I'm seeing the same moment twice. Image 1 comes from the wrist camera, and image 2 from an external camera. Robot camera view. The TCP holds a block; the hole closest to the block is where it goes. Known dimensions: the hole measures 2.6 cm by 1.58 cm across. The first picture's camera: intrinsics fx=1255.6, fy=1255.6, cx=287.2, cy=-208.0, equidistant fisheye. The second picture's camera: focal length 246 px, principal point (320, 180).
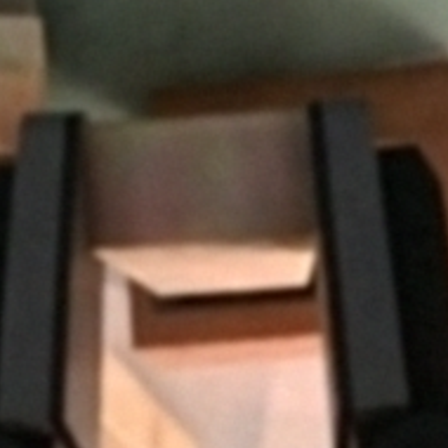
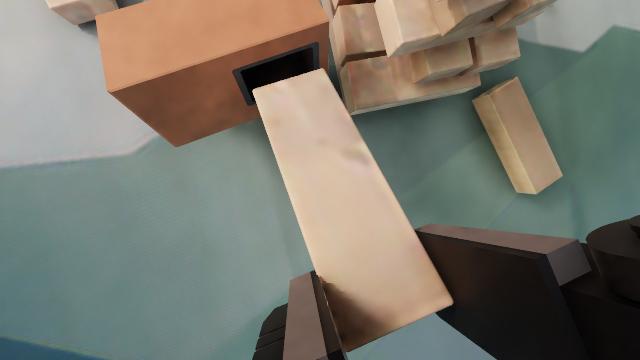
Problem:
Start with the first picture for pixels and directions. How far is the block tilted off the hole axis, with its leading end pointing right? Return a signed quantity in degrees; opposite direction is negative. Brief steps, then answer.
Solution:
Leading end at (228, 247)
50 mm back along its center line: (211, 209)
If it were straight, that would be at (193, 173)
The difference has a component of 18.5 px right
At about 7.81 px/mm, that's 18.5 / 7.81 = 2.4 mm
Its rear end leans asin(2.4 / 50) = 3° that way, so its leading end points left
Final answer: -3
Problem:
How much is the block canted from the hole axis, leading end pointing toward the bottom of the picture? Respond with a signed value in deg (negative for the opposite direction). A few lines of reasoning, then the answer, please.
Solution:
Leading end at (228, 247)
50 mm back along its center line: (211, 209)
If it were straight, that would be at (193, 173)
The difference has a component of 35.8 px toward the bottom of the picture
At about 7.52 px/mm, that's 35.8 / 7.52 = 4.8 mm
Its rear end leans asin(4.8 / 50) = 6° that way, so its leading end points toward the top of the picture
Final answer: -6
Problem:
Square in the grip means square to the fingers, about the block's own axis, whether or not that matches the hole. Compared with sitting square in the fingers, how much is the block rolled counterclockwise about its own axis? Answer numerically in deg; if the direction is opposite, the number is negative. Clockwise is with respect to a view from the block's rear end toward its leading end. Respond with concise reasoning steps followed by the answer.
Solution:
Across its leading end, its midline runs from (153, 251) to (303, 241)
Square in the fingers, that would run from (153, 250) to (303, 242)
So it's rolled about 1° counterclockwise
Final answer: 1
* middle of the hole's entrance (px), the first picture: (237, 255)
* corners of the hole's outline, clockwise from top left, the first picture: (159, 218), (308, 204), (317, 292), (165, 305)
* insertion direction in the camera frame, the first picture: [0.05, 0.53, 0.85]
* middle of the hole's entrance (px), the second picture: (280, 76)
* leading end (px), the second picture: (291, 93)
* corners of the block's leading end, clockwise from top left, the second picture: (251, 88), (323, 66), (324, 98), (262, 118)
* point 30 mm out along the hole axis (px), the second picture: (312, 143)
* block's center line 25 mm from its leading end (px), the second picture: (316, 149)
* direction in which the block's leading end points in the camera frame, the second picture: [-0.36, -0.84, 0.42]
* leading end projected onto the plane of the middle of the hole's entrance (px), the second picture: (282, 75)
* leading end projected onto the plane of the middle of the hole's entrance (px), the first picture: (233, 256)
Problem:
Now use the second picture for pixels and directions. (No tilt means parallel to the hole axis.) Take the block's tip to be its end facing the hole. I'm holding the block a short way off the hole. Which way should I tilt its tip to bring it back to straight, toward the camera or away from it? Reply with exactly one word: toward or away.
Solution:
toward
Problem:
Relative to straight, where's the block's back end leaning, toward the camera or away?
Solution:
It's leaning toward the camera.
